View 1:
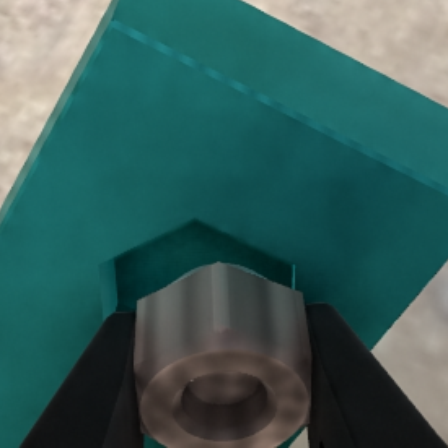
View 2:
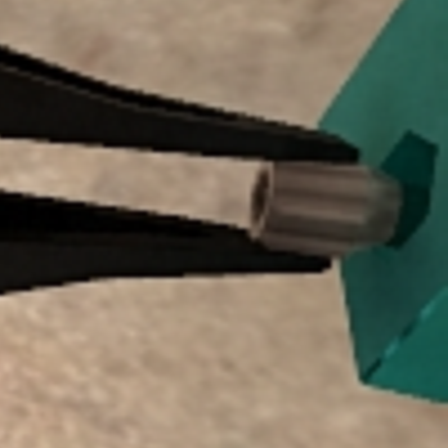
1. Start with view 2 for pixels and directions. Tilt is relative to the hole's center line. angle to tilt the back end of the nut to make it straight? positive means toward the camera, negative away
+5°
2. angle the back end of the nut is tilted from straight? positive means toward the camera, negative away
-5°
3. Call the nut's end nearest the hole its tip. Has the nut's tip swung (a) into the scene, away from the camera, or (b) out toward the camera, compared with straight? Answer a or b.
b
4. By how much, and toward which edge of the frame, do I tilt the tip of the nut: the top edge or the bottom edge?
4° toward the bottom edge
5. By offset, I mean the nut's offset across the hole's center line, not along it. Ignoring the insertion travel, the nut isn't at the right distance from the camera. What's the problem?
It's too close to the camera.
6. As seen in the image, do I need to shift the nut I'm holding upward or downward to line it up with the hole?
upward
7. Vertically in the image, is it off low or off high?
Low
